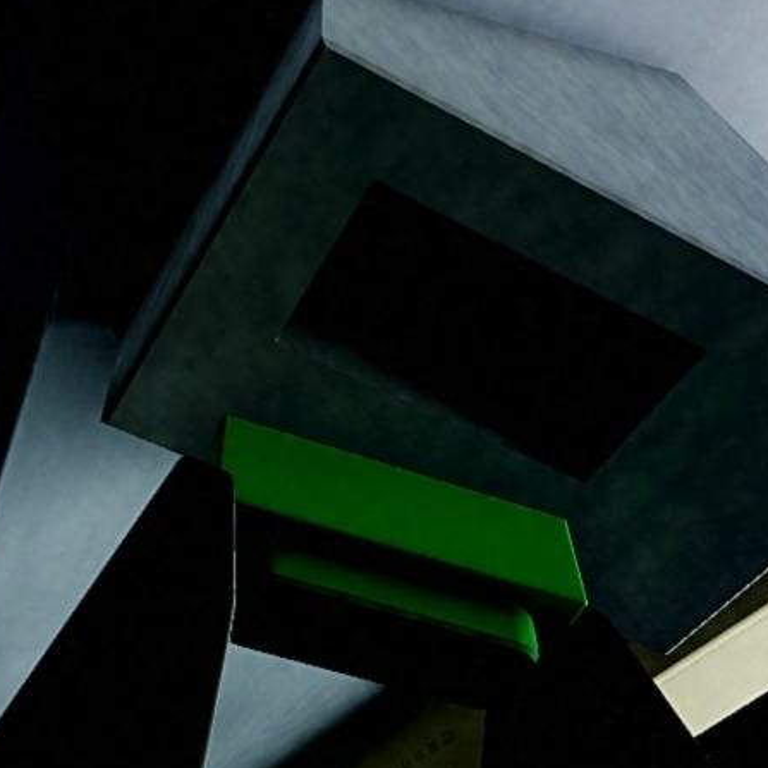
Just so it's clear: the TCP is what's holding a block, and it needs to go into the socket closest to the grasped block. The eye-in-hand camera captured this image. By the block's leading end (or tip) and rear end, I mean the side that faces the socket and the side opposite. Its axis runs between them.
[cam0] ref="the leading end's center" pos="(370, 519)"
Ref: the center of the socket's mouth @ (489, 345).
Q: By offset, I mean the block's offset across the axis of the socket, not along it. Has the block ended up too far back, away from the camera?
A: Yes

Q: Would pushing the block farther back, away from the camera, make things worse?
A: Yes

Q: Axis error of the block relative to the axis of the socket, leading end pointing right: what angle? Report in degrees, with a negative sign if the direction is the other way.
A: +1

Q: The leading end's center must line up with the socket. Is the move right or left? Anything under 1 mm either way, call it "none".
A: right

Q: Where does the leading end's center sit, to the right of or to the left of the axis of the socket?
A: left

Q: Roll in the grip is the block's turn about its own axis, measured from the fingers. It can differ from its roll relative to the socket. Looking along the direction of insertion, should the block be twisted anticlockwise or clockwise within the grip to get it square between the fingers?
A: clockwise

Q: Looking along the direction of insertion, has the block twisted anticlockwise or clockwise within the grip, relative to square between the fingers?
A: anticlockwise

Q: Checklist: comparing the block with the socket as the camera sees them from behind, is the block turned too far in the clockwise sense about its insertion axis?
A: No

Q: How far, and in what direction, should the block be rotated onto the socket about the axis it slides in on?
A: 8 degrees clockwise

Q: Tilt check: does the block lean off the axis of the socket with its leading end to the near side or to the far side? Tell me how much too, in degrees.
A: 2° to the near side
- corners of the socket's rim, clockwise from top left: (373, 179), (713, 352), (585, 483), (268, 339)
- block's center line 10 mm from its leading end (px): (372, 619)
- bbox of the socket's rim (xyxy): [268, 179, 713, 483]
